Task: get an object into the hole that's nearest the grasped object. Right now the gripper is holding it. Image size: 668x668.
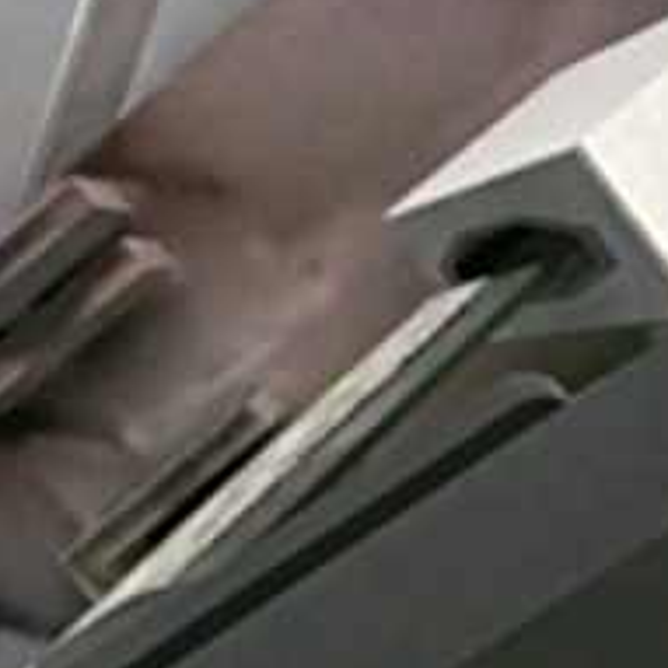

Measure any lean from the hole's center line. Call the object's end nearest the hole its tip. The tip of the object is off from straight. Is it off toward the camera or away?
away

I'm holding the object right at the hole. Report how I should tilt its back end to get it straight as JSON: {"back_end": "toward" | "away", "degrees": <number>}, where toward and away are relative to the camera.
{"back_end": "away", "degrees": 6}

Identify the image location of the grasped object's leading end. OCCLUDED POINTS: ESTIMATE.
(488, 286)

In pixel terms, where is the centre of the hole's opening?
(516, 263)

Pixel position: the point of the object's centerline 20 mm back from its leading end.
(362, 403)

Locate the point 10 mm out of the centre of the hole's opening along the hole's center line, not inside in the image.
(450, 319)

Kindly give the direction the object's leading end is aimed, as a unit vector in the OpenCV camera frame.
[0.71, -0.64, 0.29]

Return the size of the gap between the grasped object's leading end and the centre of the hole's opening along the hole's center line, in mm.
5 mm

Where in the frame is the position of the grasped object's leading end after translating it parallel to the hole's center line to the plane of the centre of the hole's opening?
(519, 259)

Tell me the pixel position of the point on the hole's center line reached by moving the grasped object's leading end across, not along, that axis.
(485, 289)
